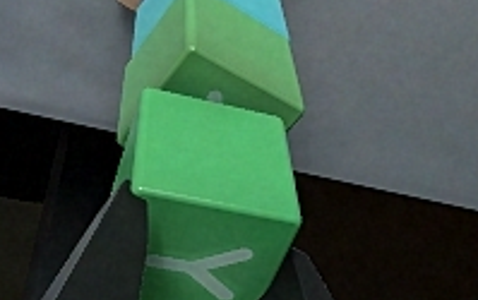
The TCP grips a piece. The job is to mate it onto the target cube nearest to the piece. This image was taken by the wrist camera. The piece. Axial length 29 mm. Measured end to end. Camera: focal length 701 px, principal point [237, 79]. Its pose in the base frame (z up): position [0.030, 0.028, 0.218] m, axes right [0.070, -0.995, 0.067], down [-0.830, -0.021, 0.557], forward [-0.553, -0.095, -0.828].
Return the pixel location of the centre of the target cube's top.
[210, 128]

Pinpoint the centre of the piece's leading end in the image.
[195, 156]

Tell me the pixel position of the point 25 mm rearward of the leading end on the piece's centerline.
[196, 246]

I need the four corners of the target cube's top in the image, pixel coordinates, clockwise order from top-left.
[189, 44], [309, 111], [228, 200], [112, 145]

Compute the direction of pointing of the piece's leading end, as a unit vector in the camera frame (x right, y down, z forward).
[-0.06, -0.55, 0.83]

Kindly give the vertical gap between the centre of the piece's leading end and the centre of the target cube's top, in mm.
3 mm

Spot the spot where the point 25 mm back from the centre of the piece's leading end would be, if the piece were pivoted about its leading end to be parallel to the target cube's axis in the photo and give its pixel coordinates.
[197, 247]

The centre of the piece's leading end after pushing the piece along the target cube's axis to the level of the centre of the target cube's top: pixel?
[195, 146]

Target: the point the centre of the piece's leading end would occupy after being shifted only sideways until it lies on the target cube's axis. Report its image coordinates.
[211, 138]

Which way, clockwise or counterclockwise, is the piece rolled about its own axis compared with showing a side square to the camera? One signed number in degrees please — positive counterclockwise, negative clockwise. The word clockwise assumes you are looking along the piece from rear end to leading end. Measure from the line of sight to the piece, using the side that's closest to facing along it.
-16

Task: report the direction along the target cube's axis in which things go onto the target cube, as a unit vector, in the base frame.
[0.00, 0.00, -1.00]

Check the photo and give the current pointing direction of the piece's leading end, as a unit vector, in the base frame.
[-0.01, -0.01, -1.00]

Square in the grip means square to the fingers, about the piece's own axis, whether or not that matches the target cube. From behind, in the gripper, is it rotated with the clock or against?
against

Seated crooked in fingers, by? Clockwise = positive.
-15°

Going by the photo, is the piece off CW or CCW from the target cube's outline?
It's off 18° CCW.

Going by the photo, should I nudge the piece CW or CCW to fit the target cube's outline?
Nudge it 18° CW.

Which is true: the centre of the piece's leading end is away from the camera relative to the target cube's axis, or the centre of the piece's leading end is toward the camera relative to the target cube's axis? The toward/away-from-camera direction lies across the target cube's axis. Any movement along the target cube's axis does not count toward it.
away

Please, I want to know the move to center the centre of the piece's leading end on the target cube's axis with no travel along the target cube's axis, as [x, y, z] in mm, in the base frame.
[4.8, -3.0, 0.0]

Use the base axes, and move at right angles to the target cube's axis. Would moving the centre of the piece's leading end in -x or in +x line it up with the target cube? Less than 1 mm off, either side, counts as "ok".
+x

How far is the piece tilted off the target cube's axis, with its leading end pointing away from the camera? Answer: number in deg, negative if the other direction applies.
0
